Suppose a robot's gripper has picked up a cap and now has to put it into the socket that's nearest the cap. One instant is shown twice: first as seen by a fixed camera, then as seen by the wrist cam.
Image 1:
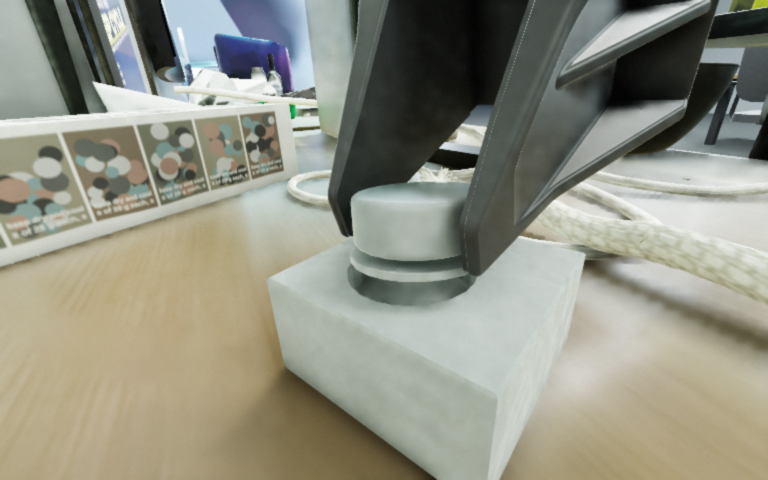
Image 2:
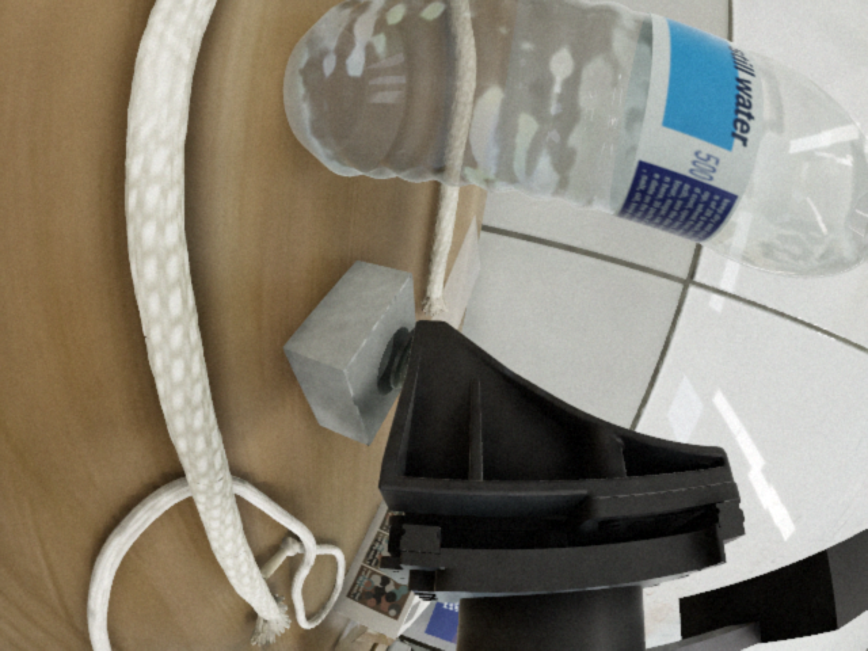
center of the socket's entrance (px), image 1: (411, 267)
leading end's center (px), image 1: (419, 254)
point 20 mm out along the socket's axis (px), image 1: (411, 186)
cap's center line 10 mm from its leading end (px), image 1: (418, 209)
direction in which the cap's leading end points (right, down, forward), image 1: [0.05, 0.96, 0.29]
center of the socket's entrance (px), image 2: (394, 361)
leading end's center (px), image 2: (408, 354)
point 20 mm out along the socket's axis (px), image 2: (437, 375)
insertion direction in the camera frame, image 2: [-0.93, -0.26, 0.27]
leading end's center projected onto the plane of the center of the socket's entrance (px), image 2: (396, 350)
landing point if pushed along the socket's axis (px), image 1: (419, 277)
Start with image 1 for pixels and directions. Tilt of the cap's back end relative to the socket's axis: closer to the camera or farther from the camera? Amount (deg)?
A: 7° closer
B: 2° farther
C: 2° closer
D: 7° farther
D
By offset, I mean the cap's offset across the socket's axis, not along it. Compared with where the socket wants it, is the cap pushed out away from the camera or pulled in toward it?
Pulled in
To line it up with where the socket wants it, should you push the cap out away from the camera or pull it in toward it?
Push out
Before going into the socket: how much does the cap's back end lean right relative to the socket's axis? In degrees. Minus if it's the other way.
-1
